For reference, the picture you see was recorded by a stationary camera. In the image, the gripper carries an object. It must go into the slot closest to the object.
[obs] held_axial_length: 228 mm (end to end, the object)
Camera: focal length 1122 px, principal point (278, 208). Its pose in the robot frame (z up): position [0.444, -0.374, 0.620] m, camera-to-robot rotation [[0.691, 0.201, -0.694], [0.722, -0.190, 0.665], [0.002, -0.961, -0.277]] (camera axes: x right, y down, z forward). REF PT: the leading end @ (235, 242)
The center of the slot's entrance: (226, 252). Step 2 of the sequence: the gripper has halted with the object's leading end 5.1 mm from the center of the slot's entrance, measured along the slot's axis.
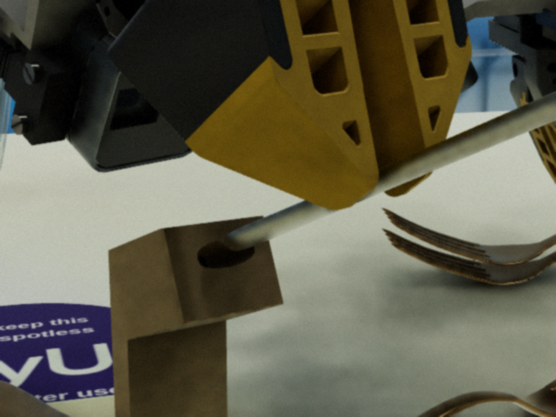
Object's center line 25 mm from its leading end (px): (294, 216)
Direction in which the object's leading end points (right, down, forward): [-0.61, 0.27, 0.74]
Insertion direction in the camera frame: [-0.62, 0.24, 0.74]
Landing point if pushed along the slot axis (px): (224, 246)
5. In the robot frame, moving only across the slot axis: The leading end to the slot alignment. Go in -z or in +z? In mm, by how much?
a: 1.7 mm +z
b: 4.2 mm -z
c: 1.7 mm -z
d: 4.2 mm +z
c
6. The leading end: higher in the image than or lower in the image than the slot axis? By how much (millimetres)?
1.8 mm higher
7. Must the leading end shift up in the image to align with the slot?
No
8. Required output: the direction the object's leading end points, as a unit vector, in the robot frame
[-0.88, 0.00, -0.47]
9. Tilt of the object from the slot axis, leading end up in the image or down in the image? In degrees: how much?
2 degrees down
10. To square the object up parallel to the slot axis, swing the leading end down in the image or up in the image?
Up
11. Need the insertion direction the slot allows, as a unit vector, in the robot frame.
[-0.90, 0.00, -0.44]
